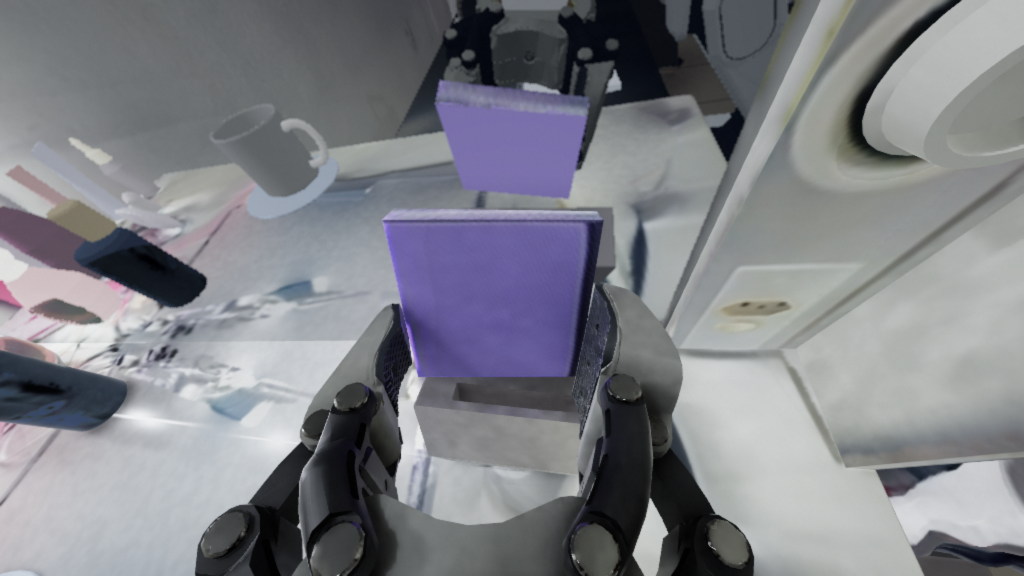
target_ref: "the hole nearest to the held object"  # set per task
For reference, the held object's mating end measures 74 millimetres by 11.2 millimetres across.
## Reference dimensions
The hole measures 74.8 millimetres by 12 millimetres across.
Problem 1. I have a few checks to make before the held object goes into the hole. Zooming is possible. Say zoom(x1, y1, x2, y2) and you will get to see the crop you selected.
zoom(370, 150, 720, 500)
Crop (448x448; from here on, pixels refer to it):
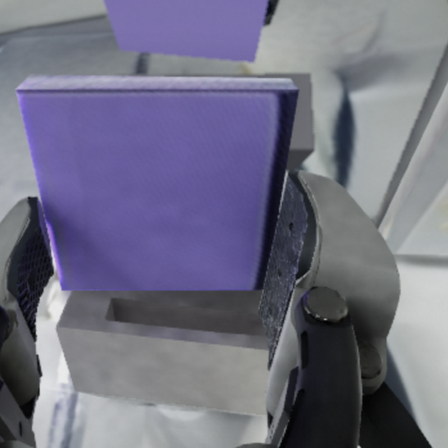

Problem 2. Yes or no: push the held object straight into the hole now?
No. Twist the held object 7.2 degrees clockwise, as seen from its rear end. Shift the held object 10.7 mm to the right and 8.2 mm further from the camera. Then guide it straight in.
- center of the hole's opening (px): (191, 317)
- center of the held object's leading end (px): (164, 281)
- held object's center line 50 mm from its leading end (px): (161, 171)
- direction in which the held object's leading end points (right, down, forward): [-0.01, 0.81, 0.58]
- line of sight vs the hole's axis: 35.0 degrees
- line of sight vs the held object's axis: 39.9 degrees
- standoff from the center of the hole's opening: 34.1 mm
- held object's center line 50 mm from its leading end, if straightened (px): (159, 171)
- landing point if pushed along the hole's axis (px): (166, 334)
